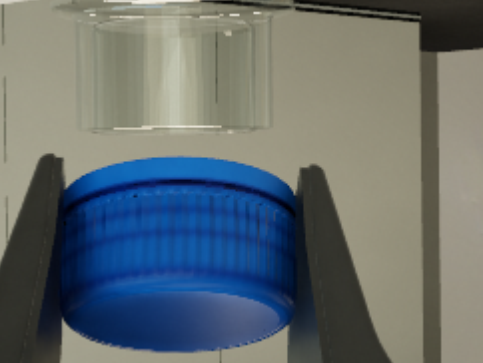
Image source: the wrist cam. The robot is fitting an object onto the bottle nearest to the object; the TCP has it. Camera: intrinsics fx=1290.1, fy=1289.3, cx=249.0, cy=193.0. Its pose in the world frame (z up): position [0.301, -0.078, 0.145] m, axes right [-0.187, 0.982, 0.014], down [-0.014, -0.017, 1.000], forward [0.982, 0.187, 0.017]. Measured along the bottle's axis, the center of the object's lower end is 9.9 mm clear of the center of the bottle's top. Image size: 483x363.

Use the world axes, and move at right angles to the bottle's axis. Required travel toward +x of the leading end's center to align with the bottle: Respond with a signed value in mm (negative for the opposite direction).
0.0

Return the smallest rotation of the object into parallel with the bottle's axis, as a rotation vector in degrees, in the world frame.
[-4, 24, 0]

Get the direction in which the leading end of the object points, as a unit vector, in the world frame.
[0.40, 0.06, -0.91]

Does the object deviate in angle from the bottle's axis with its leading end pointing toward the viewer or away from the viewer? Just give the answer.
Away

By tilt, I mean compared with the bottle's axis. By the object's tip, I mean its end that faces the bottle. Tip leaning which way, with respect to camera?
Away from the camera.

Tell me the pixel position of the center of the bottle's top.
(174, 131)

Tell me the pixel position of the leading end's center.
(178, 205)

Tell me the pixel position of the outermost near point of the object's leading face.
(178, 155)

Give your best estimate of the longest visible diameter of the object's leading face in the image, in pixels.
237 px

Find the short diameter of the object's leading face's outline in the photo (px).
91 px

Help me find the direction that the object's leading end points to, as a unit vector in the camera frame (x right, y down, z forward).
[-0.03, -0.92, 0.39]

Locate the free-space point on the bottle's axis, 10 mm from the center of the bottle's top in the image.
(175, 206)

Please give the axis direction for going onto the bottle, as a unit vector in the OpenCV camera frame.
[-0.01, -1.00, -0.02]

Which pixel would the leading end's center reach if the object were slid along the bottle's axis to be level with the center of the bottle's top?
(177, 131)
